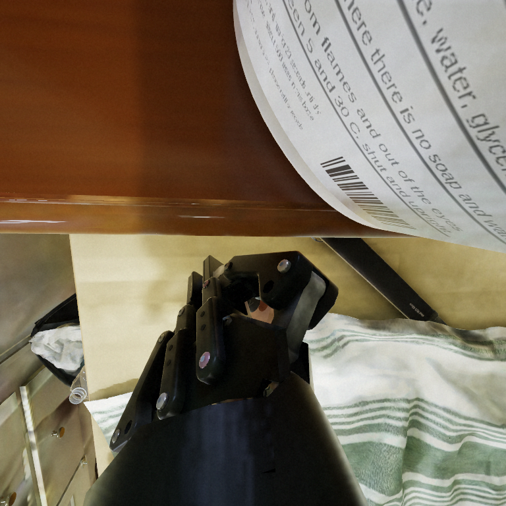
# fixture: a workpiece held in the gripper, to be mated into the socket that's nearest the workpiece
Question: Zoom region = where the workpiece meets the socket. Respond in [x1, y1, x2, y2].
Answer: [200, 250, 300, 350]
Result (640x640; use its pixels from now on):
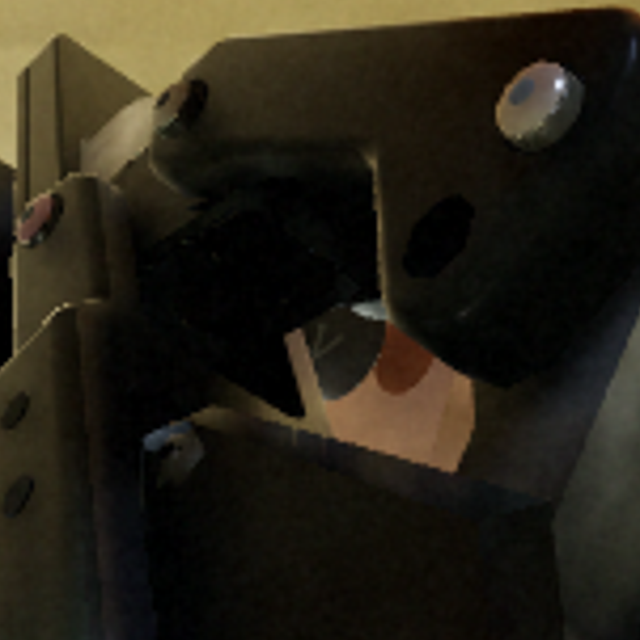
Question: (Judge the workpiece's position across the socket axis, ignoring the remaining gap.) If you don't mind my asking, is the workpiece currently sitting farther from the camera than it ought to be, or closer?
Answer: closer
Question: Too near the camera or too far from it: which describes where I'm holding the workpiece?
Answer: Too near the camera.
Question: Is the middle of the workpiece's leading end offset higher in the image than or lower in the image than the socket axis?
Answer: Lower
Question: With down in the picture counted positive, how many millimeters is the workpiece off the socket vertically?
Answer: 4 mm
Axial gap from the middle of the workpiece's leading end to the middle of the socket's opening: 8 mm
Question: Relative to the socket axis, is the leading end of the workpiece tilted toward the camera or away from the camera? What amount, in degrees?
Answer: 0°
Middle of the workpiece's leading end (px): (357, 357)
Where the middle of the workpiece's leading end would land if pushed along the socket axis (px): (406, 374)
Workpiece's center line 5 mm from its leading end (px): (329, 339)
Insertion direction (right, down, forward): [0.81, 0.37, 0.44]
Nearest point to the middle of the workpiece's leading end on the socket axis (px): (359, 321)
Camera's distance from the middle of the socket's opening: 22.0 cm
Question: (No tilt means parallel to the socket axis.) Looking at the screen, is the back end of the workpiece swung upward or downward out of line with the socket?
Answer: upward
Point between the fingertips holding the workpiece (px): (61, 153)
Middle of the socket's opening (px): (407, 338)
